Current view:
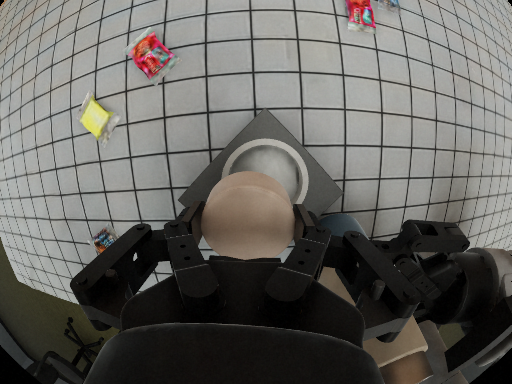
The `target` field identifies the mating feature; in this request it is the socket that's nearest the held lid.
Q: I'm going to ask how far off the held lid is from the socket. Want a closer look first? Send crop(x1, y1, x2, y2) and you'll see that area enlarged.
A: crop(170, 70, 340, 240)
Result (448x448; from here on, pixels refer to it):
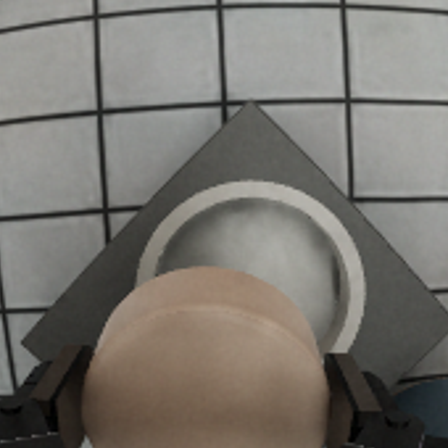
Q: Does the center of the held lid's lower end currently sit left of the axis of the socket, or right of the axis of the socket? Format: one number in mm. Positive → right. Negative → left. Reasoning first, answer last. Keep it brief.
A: Leading end at (207, 370), socket at (251, 297)
Gap along the axis ≈ 31.0 mm
Pushed straight in, it lands at (209, 337)
Its miss has a component of 44.6 px left
Scale that way ≈ 2.99 px/mm
Offset = 44.6 / 2.99 = 14.9 mm
Answer: -14.9
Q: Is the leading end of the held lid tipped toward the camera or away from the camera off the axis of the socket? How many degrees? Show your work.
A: Leading end at (207, 370)
20 mm back along its center line: (205, 410)
If it were straight, that would be at (206, 397)
The difference has a component of 13.6 px away from the camera
At about 3.58 px/mm, that's 13.6 / 3.58 = 3.8 mm
Its rear end leans asin(3.8 / 20) = 11° that way, so its leading end points toward the camera
Answer: toward, 11 deg
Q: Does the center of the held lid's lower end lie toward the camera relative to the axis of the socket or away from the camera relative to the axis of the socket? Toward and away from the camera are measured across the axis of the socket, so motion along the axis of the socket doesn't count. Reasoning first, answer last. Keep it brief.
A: Leading end at (207, 370), socket at (251, 297)
Gap along the axis ≈ 31.0 mm
Pushed straight in, it lands at (209, 337)
Its miss has a component of 36.9 px away from the camera
Scale that way ≈ 2.89 px/mm
Offset = 36.9 / 2.89 = 12.8 mm
Answer: away
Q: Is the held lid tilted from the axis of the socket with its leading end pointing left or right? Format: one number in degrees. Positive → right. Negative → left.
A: 1
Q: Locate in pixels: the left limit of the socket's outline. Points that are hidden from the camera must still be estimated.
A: (151, 305)
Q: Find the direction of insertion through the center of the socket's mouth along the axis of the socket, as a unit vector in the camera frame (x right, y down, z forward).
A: [-0.01, -0.27, 0.96]
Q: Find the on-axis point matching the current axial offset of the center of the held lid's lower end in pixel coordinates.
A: (257, 323)
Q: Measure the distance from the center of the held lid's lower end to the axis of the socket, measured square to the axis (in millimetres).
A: 19.6 mm
